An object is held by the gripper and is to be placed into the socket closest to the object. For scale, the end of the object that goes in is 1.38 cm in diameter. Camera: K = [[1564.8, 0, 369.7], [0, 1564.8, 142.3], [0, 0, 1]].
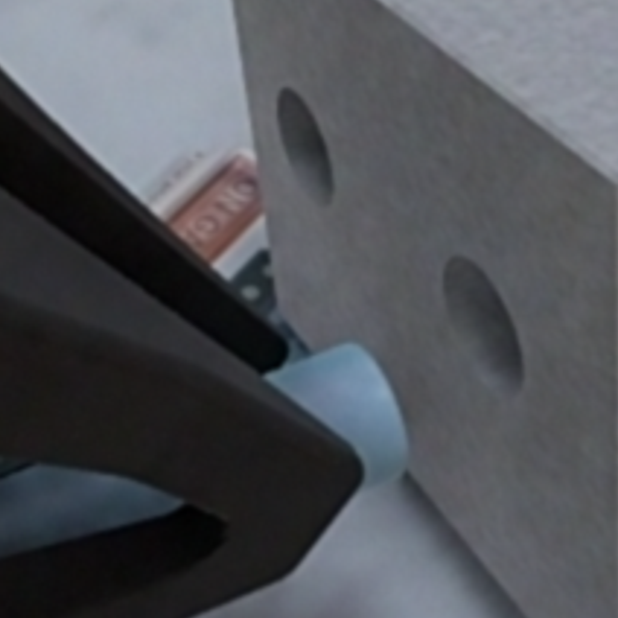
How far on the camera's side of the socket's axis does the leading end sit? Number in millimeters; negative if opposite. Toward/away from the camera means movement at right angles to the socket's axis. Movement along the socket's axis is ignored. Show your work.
Leading end at [377, 408], socket at [482, 327]
Gap along the axis ≈ 11.3 mm
Pushed straight in, it lands at [477, 365]
Its miss has a component of 19.2 px farther from the camera
Scale that way ≈ 3.79 px/mm
Offset = 19.2 / 3.79 = 5.1 mm
=> -5.1
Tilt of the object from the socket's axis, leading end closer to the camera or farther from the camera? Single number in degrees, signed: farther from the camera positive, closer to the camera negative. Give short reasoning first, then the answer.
If it were straight, the object would be seen about 72° from end-on
It's seen about 73° from end-on
Its tail end leans 73 - 72 = 1° farther from the camera, so its leading end points closer to the camera
=> -1
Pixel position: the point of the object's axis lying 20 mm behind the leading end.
[185, 487]
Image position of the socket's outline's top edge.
[451, 256]
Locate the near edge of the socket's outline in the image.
[509, 315]
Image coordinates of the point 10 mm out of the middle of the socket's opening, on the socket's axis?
[391, 365]
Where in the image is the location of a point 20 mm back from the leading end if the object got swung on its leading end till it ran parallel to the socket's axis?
[186, 489]
